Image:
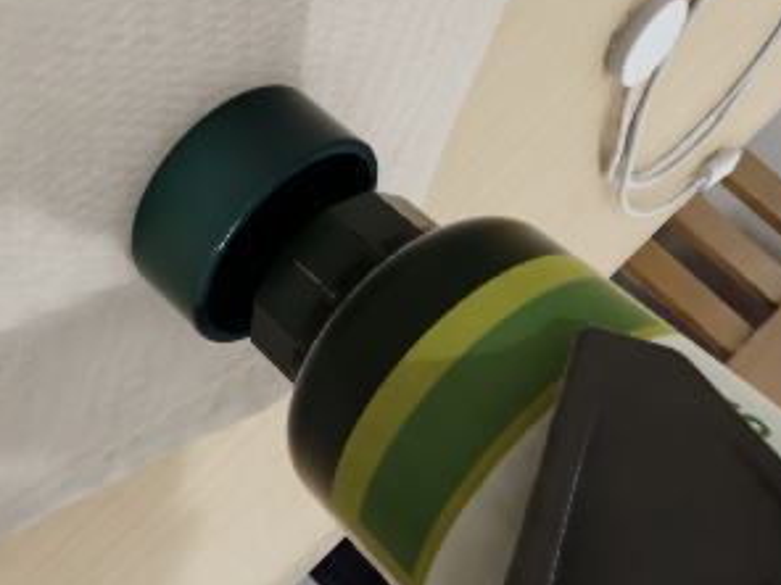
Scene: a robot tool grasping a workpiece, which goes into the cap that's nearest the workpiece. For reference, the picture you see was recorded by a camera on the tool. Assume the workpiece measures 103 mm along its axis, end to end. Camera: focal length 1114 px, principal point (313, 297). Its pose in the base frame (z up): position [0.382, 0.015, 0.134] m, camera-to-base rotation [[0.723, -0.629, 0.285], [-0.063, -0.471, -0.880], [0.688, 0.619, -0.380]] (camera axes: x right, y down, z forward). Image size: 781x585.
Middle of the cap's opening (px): (291, 246)
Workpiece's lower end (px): (336, 281)
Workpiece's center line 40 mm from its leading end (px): (521, 448)
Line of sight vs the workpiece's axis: 57.8°
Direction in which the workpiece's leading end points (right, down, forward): [-0.62, -0.57, 0.54]
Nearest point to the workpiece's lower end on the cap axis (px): (325, 276)
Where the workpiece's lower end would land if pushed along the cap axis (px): (302, 252)
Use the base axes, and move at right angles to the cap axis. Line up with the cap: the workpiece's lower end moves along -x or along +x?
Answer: -x
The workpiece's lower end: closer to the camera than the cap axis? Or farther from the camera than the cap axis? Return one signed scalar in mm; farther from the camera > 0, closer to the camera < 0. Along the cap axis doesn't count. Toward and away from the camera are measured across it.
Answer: 4.7
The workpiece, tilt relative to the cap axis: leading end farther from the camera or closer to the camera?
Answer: Farther
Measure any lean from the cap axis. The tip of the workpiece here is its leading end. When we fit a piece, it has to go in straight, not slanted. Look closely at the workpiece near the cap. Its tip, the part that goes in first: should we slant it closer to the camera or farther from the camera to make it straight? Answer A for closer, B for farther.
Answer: A
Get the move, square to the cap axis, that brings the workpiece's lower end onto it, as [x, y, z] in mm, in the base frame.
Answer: [-2.0, 4.3, 0.0]
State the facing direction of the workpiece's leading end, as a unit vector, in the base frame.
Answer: [0.07, -0.16, -0.98]
